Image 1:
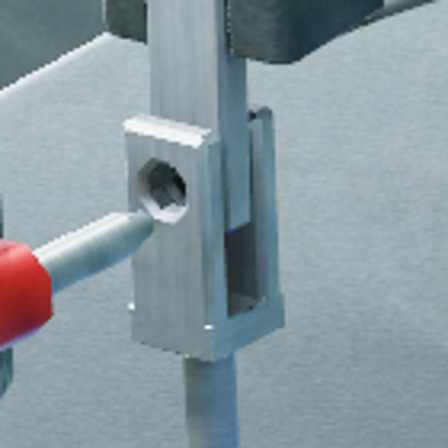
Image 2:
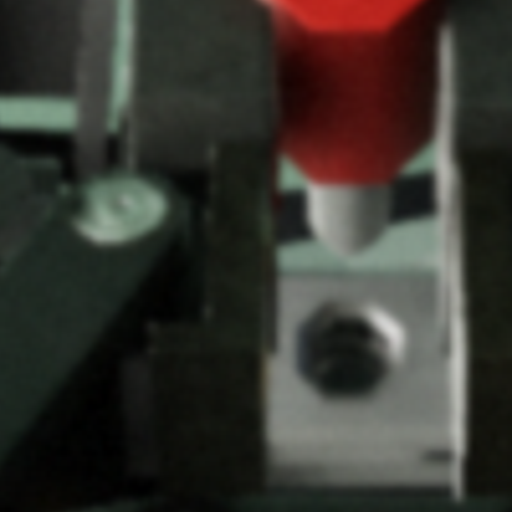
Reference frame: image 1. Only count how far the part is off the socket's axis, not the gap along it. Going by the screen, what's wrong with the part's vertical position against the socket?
It's low
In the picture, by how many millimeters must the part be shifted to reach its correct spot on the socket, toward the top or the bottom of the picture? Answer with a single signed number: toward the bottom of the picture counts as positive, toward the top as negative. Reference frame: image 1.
-2.5 mm
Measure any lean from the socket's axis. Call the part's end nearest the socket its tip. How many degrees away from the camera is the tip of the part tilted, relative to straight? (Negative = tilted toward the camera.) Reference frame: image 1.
2°
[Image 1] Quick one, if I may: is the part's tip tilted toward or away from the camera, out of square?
Away
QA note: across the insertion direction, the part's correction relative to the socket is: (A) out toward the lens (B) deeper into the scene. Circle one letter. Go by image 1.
B
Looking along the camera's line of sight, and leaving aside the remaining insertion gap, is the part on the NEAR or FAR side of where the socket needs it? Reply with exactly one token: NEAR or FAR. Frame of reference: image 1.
NEAR
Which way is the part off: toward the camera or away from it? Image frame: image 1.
Toward the camera, 4.3 mm.
